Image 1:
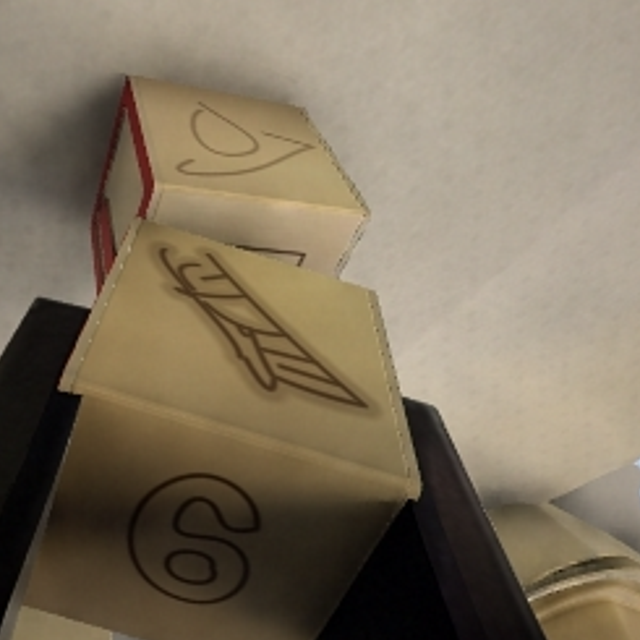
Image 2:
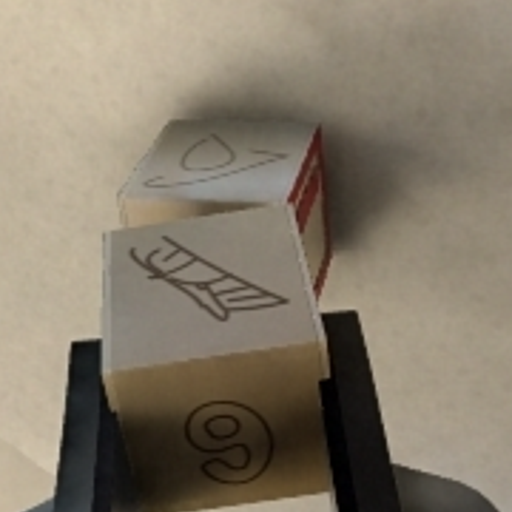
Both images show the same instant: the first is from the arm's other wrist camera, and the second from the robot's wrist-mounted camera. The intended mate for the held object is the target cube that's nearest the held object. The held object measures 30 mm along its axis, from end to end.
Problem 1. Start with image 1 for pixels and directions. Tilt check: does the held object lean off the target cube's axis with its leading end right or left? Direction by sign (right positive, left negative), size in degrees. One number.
14
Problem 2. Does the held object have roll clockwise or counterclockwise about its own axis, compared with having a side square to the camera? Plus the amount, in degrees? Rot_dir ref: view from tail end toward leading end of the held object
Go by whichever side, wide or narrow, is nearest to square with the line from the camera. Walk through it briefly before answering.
Across its leading end, its midline runs from (108, 312) to (328, 380)
Square to the camera, that would run from (105, 330) to (334, 363)
So it's rolled about 11° clockwise
So: clockwise, 11°
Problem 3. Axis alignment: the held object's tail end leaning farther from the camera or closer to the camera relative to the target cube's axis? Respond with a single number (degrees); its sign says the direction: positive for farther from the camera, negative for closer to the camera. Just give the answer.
-17
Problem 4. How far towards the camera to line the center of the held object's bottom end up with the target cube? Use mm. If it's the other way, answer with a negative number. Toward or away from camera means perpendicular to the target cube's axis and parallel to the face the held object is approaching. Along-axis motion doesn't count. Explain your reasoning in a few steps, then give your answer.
Image 1: leading end at (219, 346), target cube at (232, 287)
Image 2: leading end at (209, 287), target cube at (209, 275)
Let g be the gap along the axis, d the offset away from image 1's camera, and s the offset to the right in image 1
s ≈ -4.0 mm
In image 1 it looks 6.6 mm out along the axis: 0.73 g + 0.69 d + 0.02 s = 6.6
In image 2 it looks 1.7 mm out along the axis: 0.63 g - 0.41 d + 0.66 s = 1.7
Solving: g = 7.8 mm, d = 1.4 mm
So: 1.4
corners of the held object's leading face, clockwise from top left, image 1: (135, 213), (374, 288), (289, 458), (85, 396)
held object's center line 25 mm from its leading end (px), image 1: (197, 509)
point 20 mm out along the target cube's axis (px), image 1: (273, 411)
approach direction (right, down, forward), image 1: [-0.19, -0.62, 0.76]
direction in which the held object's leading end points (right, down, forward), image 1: [0.11, -0.45, 0.89]
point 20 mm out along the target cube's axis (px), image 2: (173, 350)
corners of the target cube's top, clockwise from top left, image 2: (116, 194), (287, 203), (303, 355), (140, 338)
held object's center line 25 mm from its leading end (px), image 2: (224, 409)
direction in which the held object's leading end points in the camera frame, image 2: [-0.05, -0.45, 0.89]
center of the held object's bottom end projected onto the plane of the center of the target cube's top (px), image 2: (222, 260)
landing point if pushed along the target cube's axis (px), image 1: (206, 303)
